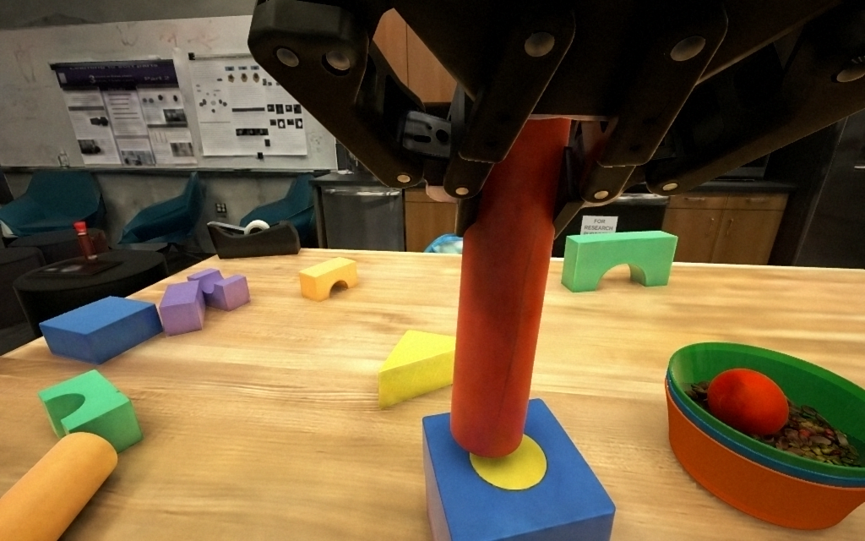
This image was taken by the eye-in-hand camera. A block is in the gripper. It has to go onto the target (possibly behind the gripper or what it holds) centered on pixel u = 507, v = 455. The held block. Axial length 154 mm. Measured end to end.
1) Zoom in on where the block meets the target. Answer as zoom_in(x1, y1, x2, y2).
zoom_in(260, 121, 680, 541)
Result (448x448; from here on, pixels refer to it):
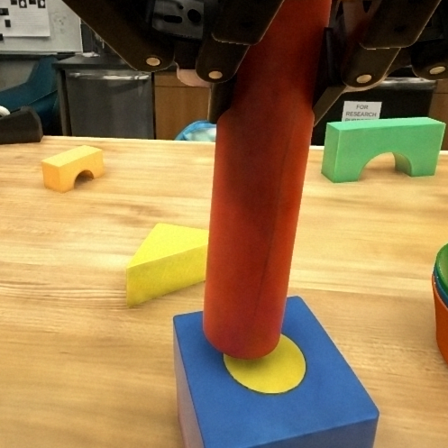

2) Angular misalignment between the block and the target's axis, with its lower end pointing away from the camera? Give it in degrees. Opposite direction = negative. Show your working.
If it were straight, the block would be seen about 47° from end-on
It's seen about 45° from end-on
Its back end leans 47 - 45 = 2° closer to the camera, so its lower end points farther from the camera
Answer: 2

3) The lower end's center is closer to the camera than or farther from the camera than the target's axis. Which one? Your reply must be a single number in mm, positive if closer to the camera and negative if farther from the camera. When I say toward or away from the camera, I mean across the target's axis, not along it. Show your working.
Lower end at (240, 328), target at (264, 357)
Gap along the axis ≈ 10.2 mm
Pushed straight on, it lands at (240, 344)
Its miss has a component of 8.9 px farther from the camera
Scale that way ≈ 1.62 px/mm
Offset = 8.9 / 1.62 = 5.5 mm
Answer: -5.5

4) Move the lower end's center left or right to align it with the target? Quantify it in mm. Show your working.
Lower end at (240, 328), target at (264, 357)
Gap along the axis ≈ 10.2 mm
Pushed straight on, it lands at (240, 344)
Its miss has a component of 24.7 px left
Scale that way ≈ 2.11 px/mm
Offset = 24.7 / 2.11 = 11.7 mm
Answer: Right, 11.7 mm

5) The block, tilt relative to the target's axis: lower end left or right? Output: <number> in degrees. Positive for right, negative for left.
-3

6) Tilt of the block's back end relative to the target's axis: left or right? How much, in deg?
Right, 3 degrees

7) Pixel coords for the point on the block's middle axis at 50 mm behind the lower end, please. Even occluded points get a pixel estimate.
(251, 241)

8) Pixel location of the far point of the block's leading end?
(243, 301)

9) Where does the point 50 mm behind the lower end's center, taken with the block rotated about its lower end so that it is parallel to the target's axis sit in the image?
(244, 239)

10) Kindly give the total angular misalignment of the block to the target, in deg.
4 degrees
